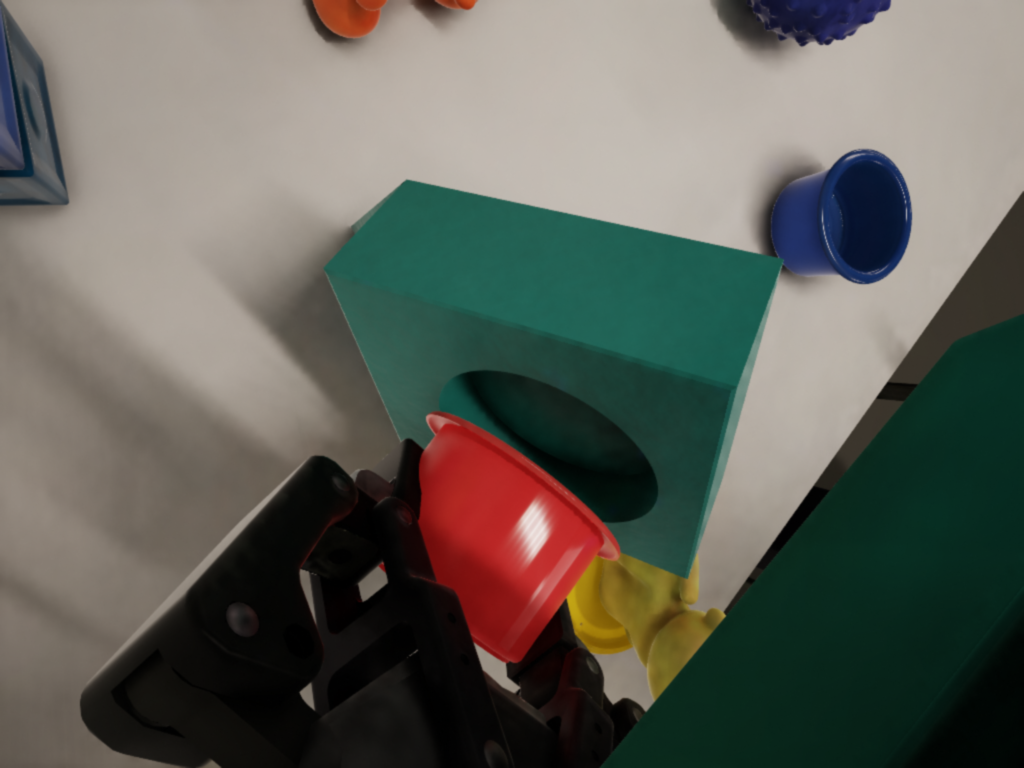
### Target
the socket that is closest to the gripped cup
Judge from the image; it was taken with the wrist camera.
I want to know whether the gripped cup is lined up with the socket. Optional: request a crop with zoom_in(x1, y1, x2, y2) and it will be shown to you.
zoom_in(330, 230, 720, 620)
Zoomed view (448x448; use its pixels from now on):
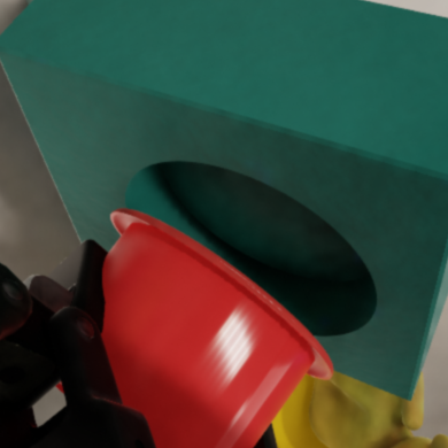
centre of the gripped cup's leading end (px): (223, 288)
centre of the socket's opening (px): (244, 256)
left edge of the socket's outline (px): (125, 191)
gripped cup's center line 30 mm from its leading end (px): (153, 384)
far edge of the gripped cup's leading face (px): (217, 308)
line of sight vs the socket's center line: 63 degrees
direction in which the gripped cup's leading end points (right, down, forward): [0.59, -0.76, 0.27]
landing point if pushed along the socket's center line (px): (241, 254)
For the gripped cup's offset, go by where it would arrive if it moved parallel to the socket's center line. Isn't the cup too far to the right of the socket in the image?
No
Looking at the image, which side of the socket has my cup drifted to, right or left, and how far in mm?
Left, 1 mm
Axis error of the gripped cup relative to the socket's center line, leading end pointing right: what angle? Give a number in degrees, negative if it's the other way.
8
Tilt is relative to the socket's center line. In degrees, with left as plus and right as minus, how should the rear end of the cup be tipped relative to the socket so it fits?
-8°
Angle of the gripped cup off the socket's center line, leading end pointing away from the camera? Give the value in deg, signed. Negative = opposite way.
-15
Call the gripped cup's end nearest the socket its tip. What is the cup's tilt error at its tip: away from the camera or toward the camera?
The tip is off by 15° toward the camera.
